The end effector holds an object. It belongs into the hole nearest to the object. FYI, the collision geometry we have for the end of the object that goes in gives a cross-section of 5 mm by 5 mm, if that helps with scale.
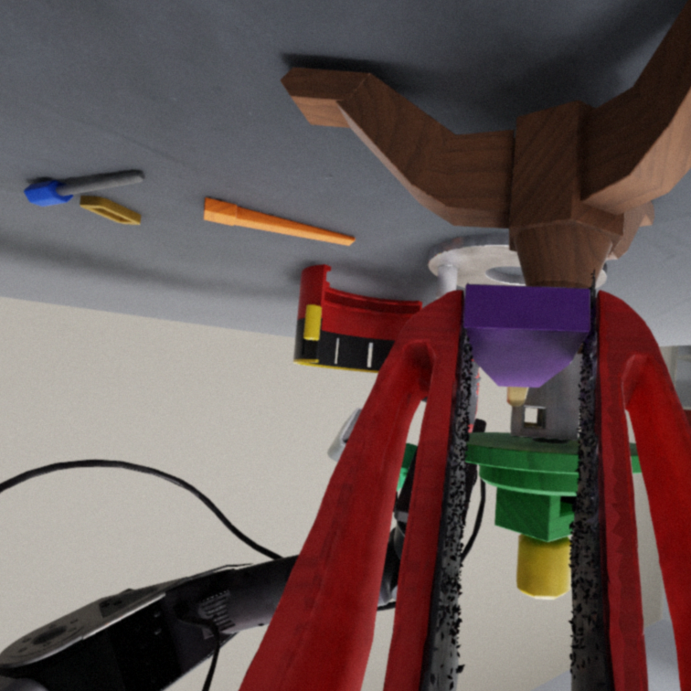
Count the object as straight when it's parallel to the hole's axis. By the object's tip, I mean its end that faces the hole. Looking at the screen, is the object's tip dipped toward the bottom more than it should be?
Yes
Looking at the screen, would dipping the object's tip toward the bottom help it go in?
No
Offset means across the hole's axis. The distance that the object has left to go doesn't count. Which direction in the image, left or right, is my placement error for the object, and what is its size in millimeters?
Left, 5 mm
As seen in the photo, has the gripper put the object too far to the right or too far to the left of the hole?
It has put it too far to the left.
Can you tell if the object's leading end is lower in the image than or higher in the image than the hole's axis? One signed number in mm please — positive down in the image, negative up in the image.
-6
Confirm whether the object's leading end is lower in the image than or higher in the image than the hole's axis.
higher
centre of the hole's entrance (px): [534, 417]
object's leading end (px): [515, 398]
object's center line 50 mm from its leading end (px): [521, 354]
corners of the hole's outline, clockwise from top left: [524, 407], [544, 408], [543, 428], [523, 426]
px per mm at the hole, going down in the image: 3.4
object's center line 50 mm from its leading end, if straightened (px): [520, 396]
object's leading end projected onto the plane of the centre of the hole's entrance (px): [515, 398]
